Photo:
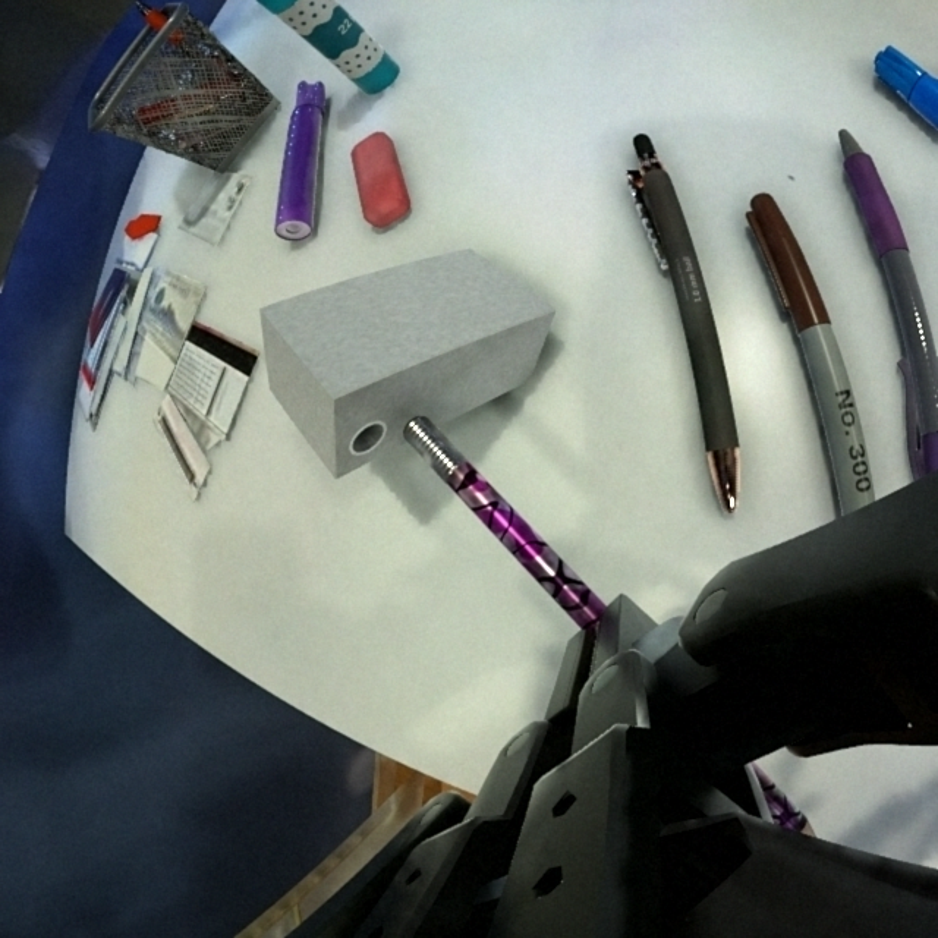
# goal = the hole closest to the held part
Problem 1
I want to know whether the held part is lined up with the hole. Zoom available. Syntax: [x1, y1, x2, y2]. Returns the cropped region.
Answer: [330, 340, 510, 520]
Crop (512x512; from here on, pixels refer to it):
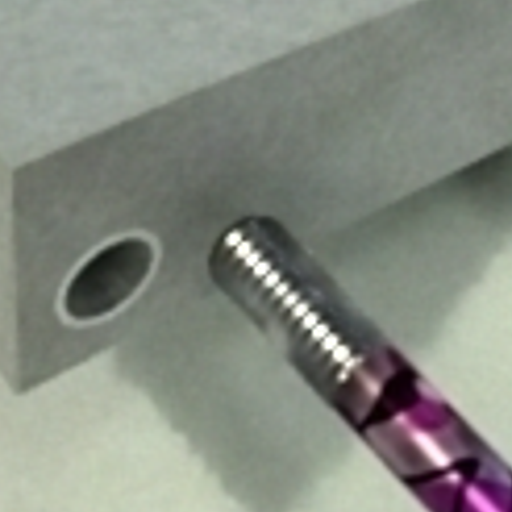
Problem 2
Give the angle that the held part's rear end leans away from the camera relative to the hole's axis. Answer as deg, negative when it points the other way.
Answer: 0.0
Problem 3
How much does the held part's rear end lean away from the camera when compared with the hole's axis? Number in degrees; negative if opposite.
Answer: 0.0
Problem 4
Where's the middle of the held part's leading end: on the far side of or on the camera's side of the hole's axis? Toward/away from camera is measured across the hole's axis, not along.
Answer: Far side
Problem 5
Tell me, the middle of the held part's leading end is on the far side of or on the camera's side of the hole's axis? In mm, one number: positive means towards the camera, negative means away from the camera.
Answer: -4.4
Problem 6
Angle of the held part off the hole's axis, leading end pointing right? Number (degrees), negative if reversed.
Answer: 0.2
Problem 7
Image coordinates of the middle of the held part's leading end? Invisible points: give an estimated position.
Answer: (238, 243)
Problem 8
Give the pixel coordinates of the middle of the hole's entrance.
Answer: (109, 279)
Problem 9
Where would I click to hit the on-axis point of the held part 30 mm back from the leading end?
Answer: (450, 470)
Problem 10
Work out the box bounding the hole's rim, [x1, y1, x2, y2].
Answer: [64, 238, 152, 319]
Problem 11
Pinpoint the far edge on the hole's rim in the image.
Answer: (128, 298)
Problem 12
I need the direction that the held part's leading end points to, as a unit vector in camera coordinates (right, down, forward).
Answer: [-0.64, -0.68, 0.35]
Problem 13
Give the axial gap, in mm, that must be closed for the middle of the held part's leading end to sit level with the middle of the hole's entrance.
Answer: 3.9 mm
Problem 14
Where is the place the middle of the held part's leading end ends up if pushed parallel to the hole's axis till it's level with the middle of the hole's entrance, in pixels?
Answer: (214, 217)
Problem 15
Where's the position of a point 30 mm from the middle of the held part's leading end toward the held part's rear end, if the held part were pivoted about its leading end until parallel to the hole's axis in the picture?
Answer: (451, 469)
